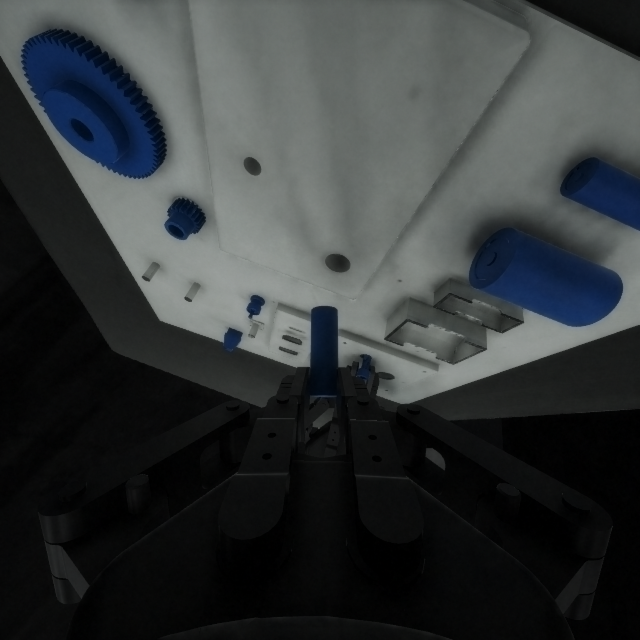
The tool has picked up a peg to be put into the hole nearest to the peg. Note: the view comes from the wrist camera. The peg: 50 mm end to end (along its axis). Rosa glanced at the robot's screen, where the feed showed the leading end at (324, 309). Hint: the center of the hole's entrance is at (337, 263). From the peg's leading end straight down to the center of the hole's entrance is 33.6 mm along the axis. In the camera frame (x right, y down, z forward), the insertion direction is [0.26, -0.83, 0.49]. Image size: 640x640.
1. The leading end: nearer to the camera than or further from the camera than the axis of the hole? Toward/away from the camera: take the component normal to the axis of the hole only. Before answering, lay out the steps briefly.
Leading end at (324, 309), hole at (337, 263)
Gap along the axis ≈ 33.6 mm
Pushed straight in, it lands at (337, 268)
Its miss has a component of 4.6 px further from the camera
Scale that way ≈ 1.02 px/mm
Offset = 4.6 / 1.02 = 4.5 mm
So: Further
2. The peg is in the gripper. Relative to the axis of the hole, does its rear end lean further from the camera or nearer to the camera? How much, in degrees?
12° further
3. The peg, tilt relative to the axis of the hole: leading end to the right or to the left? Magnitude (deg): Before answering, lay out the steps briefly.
Leading end at (324, 309)
50 mm back along its center line: (323, 395)
If it were straight, that would be at (300, 389)
The difference has a component of 25.6 px to the right
At about 1.88 px/mm, that's 25.6 / 1.88 = 13.6 mm
Its rear end leans asin(13.6 / 50) = 16° that way, so its leading end points to the left
So: 16° left
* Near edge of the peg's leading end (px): (326, 305)
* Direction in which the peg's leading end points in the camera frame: [0.01, -0.96, 0.28]
